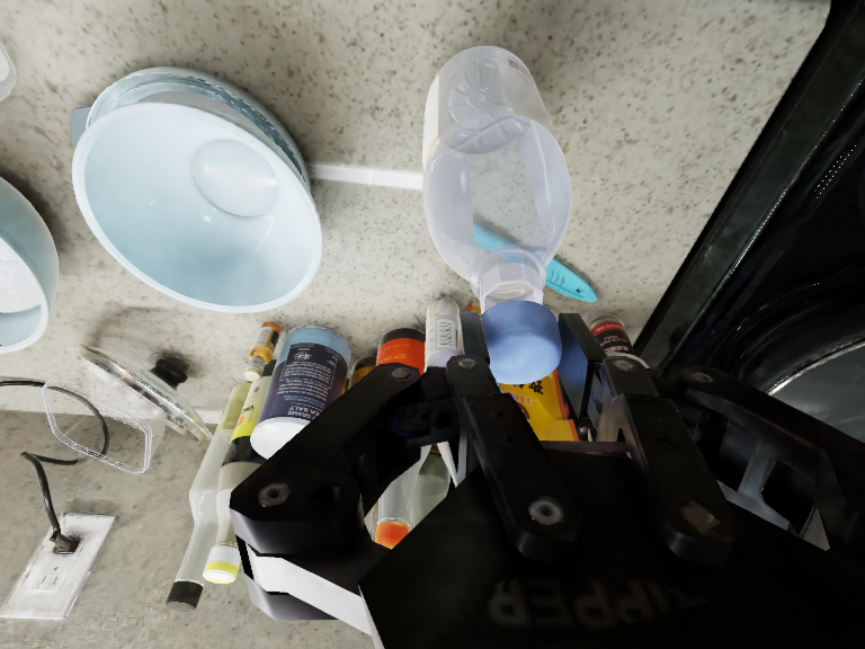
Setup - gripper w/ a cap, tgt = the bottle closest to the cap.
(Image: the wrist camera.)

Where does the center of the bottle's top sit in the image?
(511, 304)
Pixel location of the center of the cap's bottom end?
(514, 330)
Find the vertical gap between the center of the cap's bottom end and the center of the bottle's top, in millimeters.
17
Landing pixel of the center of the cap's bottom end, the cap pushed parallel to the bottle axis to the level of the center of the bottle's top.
(510, 301)
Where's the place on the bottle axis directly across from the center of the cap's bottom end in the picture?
(516, 333)
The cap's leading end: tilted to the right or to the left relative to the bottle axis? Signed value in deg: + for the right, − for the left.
-0.2
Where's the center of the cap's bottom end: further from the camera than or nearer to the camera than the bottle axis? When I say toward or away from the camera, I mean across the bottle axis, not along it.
nearer
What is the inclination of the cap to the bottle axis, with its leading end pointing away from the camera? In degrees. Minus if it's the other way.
-1.9
